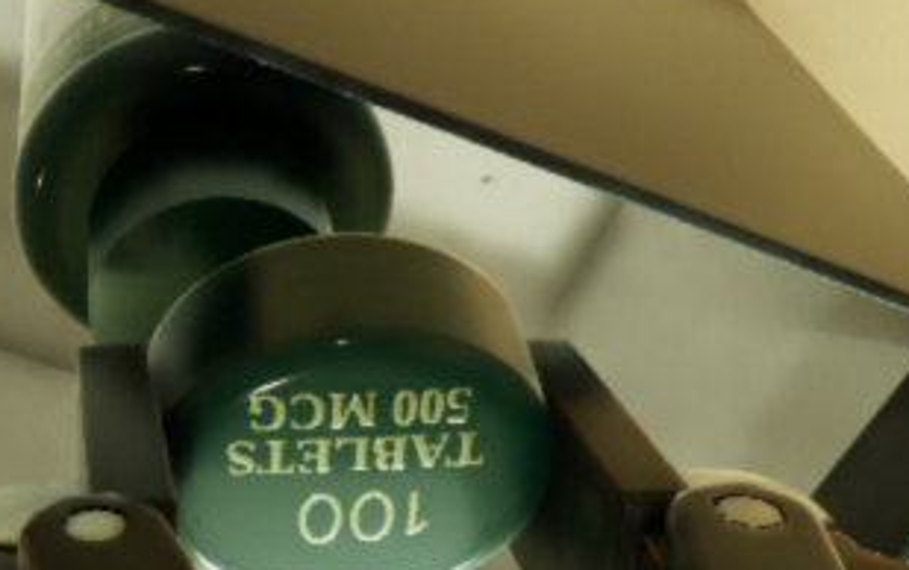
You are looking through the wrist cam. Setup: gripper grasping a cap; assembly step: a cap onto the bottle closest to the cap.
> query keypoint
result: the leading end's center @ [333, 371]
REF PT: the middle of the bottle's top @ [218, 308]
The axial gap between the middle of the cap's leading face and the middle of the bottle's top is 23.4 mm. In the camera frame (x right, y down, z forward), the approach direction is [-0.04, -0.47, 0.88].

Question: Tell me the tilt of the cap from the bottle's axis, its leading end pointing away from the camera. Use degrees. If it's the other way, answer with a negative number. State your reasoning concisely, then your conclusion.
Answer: If it were straight, the cap would be seen about 38° from end-on
It's seen about 47° from end-on
Its rear end leans 47 - 38 = 9° farther from the camera, so its leading end points closer to the camera
Answer: -9

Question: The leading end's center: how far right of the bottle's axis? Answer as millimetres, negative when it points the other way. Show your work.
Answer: Leading end at [333, 371], bottle at [218, 308]
Gap along the axis ≈ 23.4 mm
Pushed straight on, it lands at [304, 250]
Its miss has a component of 95.1 px right
Scale that way ≈ 8.53 px/mm
Offset = 95.1 / 8.53 = 11.1 mm
Answer: +11.1

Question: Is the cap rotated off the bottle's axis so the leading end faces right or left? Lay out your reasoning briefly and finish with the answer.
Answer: Leading end at [333, 371]
10 mm back along its center line: [344, 445]
If it were straight, that would be at [347, 433]
The difference has a component of 4.7 px left
At about 10.22 px/mm, that's 4.7 / 10.22 = 0.5 mm
Its rear end leans asin(0.5 / 10) = 3° that way, so its leading end points right
Answer: right

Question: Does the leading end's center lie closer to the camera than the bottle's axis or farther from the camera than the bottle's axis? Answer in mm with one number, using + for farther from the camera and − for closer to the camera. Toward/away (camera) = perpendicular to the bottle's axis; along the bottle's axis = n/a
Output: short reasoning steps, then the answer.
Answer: Leading end at [333, 371], bottle at [218, 308]
Gap along the axis ≈ 23.4 mm
Pushed straight on, it lands at [304, 250]
Its miss has a component of 42.3 px closer to the camera
Scale that way ≈ 7.09 px/mm
Offset = 42.3 / 7.09 = 6.0 mm
Answer: -6.0
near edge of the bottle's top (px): [196, 198]
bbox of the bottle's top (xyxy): [89, 195, 348, 412]
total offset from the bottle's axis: 12.6 mm
